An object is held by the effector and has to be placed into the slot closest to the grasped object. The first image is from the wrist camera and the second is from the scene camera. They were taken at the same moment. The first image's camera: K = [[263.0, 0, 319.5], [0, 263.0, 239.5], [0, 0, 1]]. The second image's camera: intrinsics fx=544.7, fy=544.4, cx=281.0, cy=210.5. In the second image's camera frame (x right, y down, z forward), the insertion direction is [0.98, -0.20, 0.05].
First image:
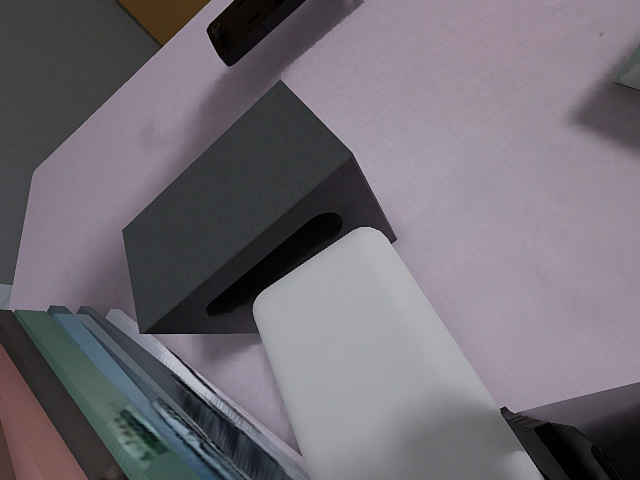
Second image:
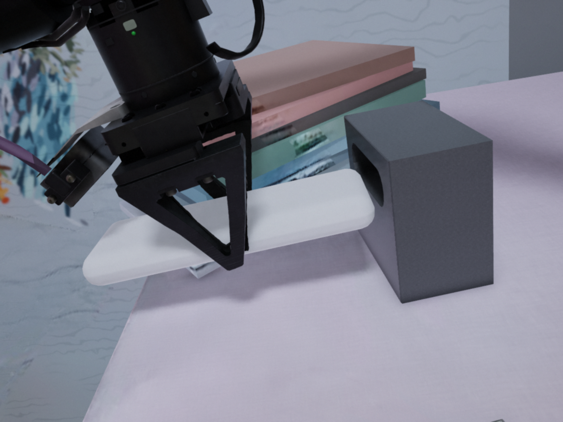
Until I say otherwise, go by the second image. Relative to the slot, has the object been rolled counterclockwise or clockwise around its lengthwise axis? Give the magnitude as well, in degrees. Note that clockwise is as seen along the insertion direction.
Counterclockwise, 3°
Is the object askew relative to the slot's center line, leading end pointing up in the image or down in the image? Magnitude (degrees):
Up, 1°
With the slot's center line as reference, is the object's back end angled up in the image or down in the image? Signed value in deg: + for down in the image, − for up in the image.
1
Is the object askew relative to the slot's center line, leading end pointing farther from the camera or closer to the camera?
Closer
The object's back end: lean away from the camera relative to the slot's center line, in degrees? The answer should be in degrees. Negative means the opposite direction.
8
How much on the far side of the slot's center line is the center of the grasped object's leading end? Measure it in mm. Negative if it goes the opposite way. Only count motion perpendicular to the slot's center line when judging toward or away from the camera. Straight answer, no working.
-8.0
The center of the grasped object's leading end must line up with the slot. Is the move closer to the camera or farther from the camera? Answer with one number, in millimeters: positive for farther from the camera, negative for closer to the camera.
8.0
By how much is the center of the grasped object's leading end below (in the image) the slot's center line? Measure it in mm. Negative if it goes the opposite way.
12.8
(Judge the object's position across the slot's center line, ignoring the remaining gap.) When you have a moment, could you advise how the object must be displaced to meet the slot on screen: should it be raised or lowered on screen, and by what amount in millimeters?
Raised, 12.8 mm
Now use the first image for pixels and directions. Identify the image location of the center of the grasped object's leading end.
[309, 262]
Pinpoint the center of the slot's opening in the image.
[275, 269]
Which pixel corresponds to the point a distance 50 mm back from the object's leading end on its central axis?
[363, 373]
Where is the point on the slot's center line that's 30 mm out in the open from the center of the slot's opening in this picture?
[306, 329]
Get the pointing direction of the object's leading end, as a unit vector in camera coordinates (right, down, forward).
[-0.43, -0.81, 0.41]
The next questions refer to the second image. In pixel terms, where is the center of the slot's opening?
[366, 172]
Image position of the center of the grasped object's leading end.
[368, 193]
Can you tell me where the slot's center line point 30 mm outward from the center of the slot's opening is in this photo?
[320, 182]
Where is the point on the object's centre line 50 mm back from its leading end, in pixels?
[290, 210]
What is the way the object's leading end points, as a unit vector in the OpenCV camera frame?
[0.97, -0.22, -0.08]
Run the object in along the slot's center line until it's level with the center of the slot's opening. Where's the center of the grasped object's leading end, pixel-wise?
[373, 192]
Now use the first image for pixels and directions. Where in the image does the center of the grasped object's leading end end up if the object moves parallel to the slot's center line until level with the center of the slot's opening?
[305, 256]
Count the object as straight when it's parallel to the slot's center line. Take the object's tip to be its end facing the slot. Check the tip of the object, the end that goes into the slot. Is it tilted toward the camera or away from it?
Toward the camera
